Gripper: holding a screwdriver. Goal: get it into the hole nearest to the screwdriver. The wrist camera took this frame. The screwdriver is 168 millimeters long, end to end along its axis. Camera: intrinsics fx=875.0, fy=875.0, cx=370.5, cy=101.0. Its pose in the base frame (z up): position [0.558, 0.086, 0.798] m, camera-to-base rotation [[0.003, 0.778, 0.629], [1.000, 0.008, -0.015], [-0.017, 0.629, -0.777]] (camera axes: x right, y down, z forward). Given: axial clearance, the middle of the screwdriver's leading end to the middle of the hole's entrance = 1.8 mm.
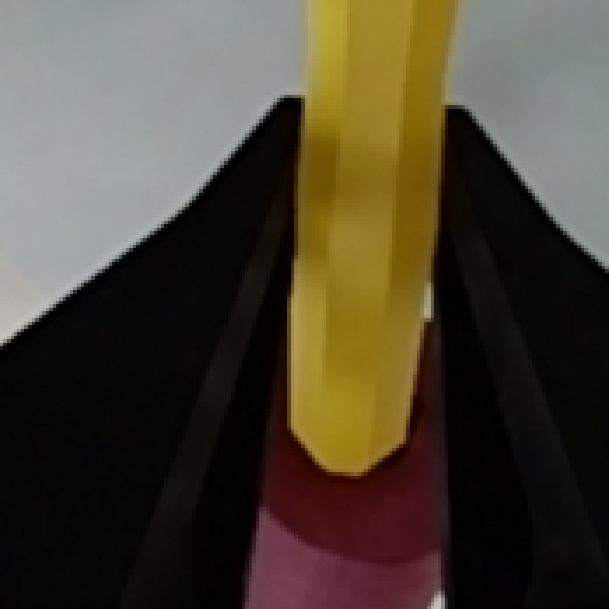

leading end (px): [347, 441]
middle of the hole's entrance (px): [370, 413]
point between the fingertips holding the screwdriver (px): [370, 137]
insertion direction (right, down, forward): [-0.20, 0.76, 0.62]
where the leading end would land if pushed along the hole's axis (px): [345, 447]

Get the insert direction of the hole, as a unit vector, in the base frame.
[0.98, -0.20, 0.00]

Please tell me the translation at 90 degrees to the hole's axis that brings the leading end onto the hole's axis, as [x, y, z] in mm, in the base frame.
[0.8, 4.0, -6.8]

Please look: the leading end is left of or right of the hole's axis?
left

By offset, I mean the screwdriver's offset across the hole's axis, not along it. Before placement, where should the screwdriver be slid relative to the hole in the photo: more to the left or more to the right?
It should be slid more to the right.

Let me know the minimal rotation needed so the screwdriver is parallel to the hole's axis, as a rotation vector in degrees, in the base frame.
[0, 1, -8]

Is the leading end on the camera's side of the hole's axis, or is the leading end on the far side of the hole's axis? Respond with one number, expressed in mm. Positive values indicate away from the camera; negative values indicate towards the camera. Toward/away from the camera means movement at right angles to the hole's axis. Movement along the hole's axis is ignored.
-7.7

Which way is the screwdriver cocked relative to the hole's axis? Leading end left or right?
right
